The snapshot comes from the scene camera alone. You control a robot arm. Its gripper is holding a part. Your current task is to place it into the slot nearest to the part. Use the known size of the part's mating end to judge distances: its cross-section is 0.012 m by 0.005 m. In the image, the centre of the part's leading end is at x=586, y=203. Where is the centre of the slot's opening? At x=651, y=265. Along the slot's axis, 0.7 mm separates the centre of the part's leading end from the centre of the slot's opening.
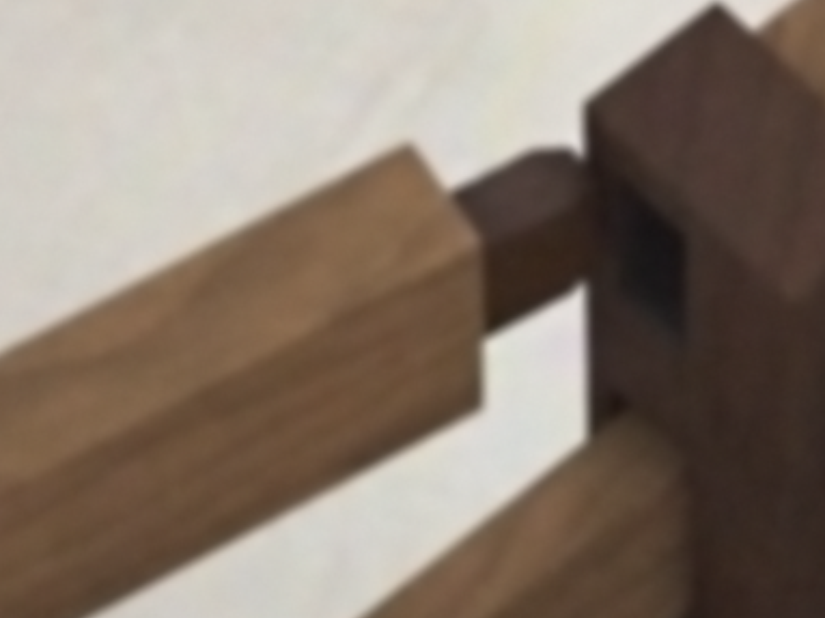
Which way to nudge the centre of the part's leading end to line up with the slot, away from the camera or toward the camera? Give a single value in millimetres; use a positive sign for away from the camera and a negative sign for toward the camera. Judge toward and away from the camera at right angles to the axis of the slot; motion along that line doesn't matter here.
-0.5

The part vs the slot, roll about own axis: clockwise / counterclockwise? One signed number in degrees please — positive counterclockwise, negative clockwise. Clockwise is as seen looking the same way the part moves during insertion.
+0.1

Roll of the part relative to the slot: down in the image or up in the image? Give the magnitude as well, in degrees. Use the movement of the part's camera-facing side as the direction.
up, 0.1°

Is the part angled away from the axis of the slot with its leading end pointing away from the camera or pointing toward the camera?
toward

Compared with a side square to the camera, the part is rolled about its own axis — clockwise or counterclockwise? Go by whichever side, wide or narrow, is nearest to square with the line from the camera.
counterclockwise

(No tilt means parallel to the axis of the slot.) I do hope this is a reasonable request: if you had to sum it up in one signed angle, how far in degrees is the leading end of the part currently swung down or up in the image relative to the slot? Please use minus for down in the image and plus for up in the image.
-9.7°

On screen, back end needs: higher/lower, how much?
Lower, 9.7°
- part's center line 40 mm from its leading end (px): x=45, y=487
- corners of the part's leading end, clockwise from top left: x=568, y=134, x=603, y=184, x=603, y=272, x=569, y=223
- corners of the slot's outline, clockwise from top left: x=621, y=179, x=682, y=237, x=680, y=349, x=621, y=292
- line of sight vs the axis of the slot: 70.3°
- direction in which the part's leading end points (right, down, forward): [0.85, -0.45, 0.26]
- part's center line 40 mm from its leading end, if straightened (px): x=112, y=570
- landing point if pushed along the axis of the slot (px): x=594, y=197
